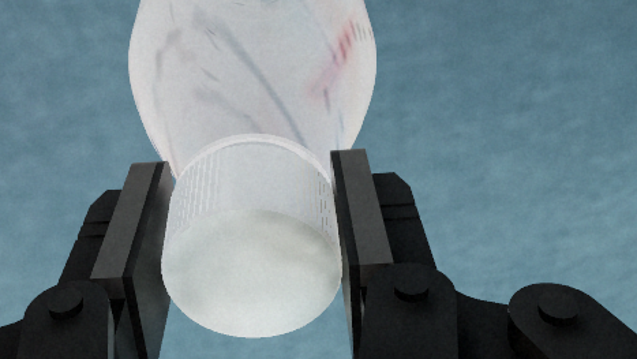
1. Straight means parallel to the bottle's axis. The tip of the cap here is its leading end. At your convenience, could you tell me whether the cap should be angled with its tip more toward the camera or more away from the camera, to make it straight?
Toward
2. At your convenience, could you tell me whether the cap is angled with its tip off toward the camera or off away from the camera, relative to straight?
Away
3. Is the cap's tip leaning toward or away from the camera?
It's leaning away from the camera.
